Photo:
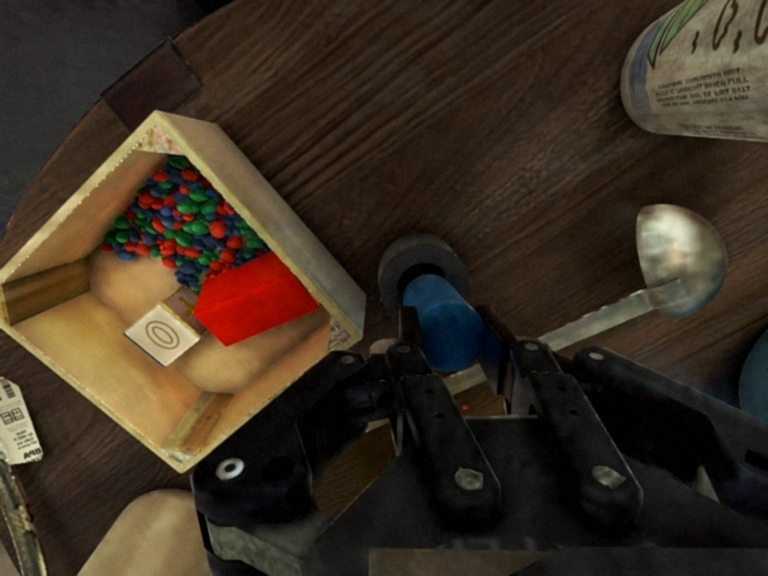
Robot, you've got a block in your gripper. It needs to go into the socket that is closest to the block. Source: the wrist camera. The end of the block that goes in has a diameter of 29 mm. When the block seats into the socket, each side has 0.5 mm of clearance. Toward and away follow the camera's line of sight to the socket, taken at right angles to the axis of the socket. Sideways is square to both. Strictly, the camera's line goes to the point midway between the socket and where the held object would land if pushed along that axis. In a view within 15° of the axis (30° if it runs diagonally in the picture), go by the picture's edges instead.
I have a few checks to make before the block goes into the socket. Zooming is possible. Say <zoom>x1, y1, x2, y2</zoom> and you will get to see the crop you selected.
<zoom>330, 210, 490, 370</zoom>
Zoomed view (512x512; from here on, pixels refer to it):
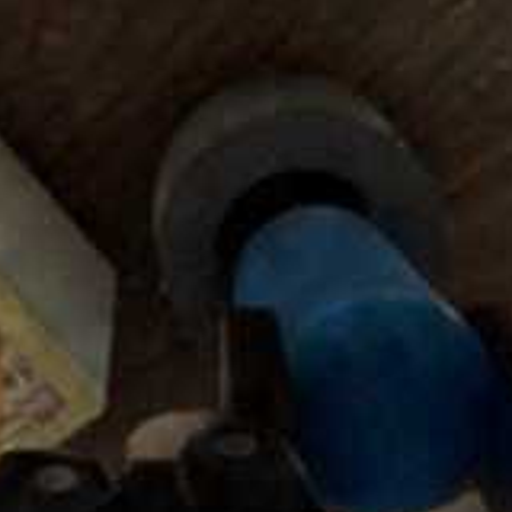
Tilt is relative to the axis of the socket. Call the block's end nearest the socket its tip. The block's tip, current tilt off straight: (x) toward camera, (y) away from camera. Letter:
y
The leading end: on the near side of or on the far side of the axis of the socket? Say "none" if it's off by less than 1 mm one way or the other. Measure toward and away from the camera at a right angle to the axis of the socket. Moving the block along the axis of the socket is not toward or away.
far side
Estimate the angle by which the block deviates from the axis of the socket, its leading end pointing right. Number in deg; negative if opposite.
-3
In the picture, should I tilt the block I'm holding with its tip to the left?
No
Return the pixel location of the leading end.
[315, 286]
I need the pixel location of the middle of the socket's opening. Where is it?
[301, 253]
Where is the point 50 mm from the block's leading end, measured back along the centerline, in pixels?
[369, 383]
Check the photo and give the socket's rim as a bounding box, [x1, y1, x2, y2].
[214, 168, 387, 333]
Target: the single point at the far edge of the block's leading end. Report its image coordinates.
[342, 361]
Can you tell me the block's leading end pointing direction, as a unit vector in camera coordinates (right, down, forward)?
[-0.03, -0.23, 0.97]
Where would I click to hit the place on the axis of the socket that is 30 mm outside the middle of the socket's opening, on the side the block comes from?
[323, 317]
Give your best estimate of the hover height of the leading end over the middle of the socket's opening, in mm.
1.6 mm
